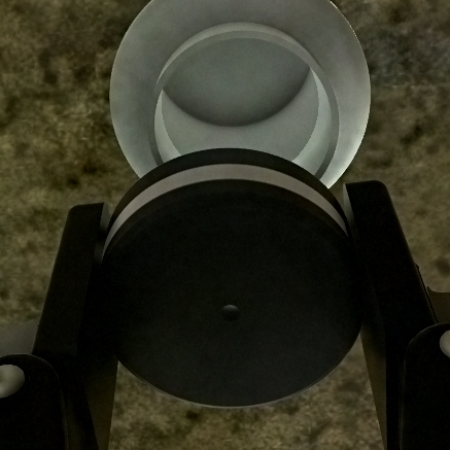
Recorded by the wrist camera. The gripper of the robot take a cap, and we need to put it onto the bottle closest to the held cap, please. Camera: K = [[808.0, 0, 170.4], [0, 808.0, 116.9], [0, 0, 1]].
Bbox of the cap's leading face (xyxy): [105, 146, 352, 348]
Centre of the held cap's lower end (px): (227, 254)
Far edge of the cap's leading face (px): (235, 348)
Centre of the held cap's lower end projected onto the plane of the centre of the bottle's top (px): (227, 238)
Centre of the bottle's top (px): (242, 126)

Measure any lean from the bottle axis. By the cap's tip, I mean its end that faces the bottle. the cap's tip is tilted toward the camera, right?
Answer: yes

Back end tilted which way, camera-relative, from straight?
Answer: Away from the camera.

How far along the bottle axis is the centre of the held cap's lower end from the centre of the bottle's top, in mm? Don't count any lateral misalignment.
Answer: Unclear from nearly end-on: roughly 2 to 16 mm. A look from the side would help.

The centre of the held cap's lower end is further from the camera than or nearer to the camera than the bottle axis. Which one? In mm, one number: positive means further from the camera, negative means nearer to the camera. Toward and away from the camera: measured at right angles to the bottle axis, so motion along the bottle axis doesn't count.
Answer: 19.3

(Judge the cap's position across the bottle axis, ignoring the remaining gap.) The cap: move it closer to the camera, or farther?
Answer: Closer
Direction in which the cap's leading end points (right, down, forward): [0.04, -0.44, 0.90]
